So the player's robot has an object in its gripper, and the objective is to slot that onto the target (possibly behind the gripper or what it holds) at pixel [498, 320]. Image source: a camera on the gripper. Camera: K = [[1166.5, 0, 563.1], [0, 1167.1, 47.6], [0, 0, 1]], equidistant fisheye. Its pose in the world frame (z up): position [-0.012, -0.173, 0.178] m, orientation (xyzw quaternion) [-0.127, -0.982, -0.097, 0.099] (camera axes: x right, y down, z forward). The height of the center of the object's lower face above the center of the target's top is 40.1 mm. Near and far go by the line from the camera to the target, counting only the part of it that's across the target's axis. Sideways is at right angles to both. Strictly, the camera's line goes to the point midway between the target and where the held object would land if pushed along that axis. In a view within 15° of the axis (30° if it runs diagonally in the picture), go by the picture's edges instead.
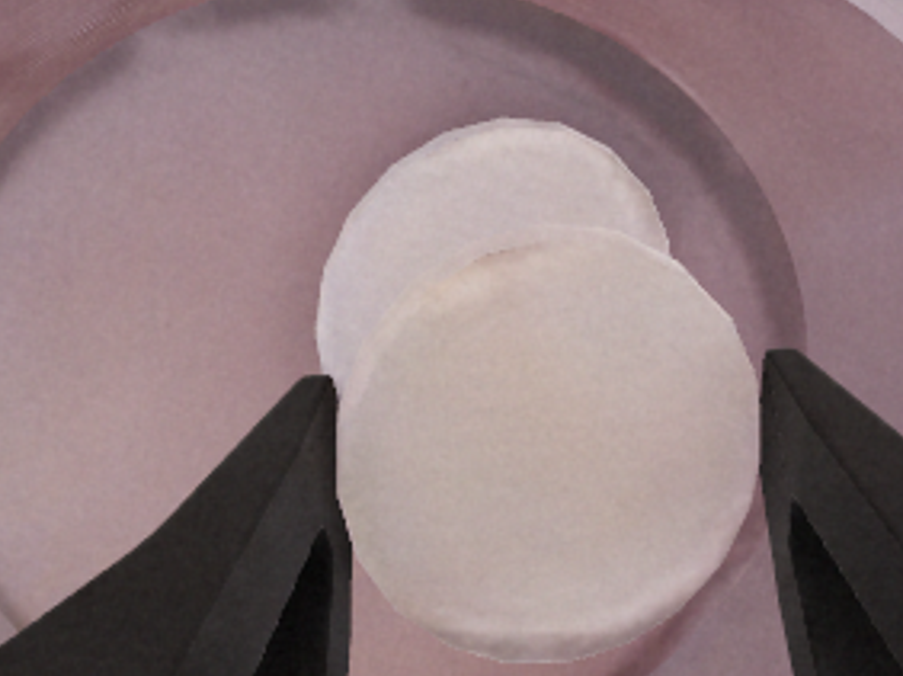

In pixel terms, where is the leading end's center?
x=551, y=449
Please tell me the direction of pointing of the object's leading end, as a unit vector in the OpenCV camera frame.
[-0.22, -0.15, 0.96]
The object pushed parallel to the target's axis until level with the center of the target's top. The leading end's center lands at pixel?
x=486, y=300
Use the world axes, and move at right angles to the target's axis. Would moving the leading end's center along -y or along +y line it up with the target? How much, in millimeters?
3.2 mm +y
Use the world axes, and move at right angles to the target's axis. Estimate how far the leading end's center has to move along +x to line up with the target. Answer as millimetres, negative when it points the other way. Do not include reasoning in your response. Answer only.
-0.8
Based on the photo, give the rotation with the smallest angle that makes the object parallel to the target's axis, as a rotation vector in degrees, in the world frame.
[-1, 0, 0]
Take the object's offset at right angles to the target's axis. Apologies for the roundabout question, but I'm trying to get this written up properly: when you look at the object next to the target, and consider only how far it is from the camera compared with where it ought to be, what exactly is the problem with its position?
It's too close to the camera
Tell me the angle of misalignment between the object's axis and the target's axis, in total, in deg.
0.9
